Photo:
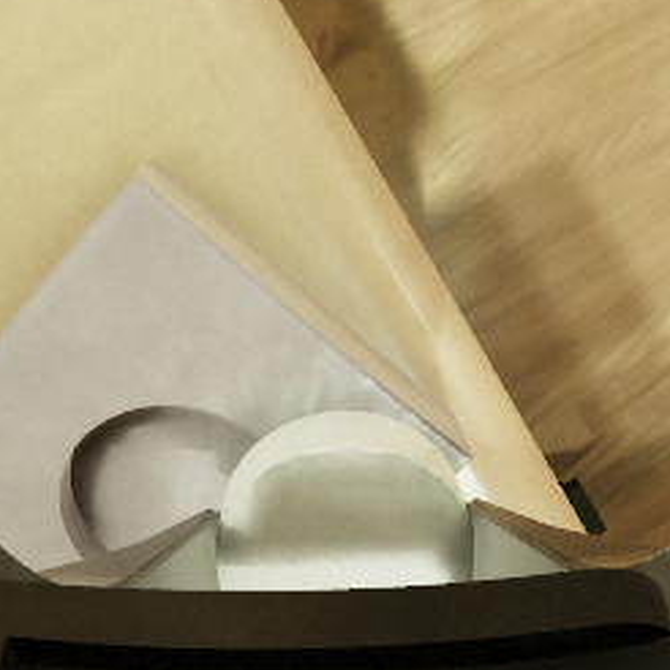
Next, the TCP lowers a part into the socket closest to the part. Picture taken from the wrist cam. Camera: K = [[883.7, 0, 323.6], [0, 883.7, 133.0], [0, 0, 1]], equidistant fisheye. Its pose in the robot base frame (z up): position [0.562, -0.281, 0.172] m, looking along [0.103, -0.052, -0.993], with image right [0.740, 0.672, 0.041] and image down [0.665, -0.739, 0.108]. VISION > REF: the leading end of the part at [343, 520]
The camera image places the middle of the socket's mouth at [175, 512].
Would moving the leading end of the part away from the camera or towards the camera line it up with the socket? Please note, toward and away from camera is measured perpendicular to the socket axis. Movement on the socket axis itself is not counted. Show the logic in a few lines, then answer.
Leading end at [343, 520], socket at [175, 512]
Gap along the axis ≈ 8.3 mm
Pushed straight in, it lands at [340, 499]
Its miss has a component of 23.9 px towards the camera
Scale that way ≈ 4.36 px/mm
Offset = 23.9 / 4.36 = 5.5 mm
Final answer: Away
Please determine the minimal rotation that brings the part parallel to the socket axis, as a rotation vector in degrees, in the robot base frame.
[2, 5, 0]
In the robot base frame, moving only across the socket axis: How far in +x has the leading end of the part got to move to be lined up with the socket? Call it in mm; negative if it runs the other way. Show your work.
Move right ≈ -31.6 mm, along [0.79, 0.62, 0.00]
Move away from the camera ≈ 5.5 mm, along [0.62, -0.79, 0.00]
x: -31.6 × 0.79 + 5.5 × 0.62 = -21.6 mm
Final answer: -21.6
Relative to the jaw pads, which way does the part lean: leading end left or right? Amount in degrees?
0°
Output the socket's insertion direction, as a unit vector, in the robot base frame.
[0.00, 0.00, -1.00]
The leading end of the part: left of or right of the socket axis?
Right
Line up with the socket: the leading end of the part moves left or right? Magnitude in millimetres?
Left, 31.6 mm
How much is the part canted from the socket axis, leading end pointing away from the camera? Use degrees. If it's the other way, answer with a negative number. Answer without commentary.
4
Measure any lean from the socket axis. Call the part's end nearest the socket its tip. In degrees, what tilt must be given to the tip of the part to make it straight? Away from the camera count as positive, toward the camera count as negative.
-4°
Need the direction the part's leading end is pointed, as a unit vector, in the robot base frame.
[0.08, -0.04, -1.00]
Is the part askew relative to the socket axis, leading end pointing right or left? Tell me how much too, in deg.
Right, 2°
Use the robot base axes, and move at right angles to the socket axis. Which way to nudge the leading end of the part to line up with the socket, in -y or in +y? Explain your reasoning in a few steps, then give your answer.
Move right ≈ -31.6 mm, along [0.79, 0.62, 0.00]
Move away from the camera ≈ 5.5 mm, along [0.62, -0.79, 0.00]
y: -31.6 × 0.62 + 5.5 × -0.79 = -23.9 mm
Final answer: -y
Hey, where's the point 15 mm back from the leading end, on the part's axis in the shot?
[345, 559]
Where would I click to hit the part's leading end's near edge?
[353, 410]
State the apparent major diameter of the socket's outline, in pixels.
239 px
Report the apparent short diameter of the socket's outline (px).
197 px
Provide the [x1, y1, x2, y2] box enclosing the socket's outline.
[59, 405, 295, 606]
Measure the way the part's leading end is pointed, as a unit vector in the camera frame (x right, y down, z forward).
[-0.01, -0.03, 1.00]
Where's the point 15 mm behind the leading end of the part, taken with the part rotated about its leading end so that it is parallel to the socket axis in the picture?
[348, 565]
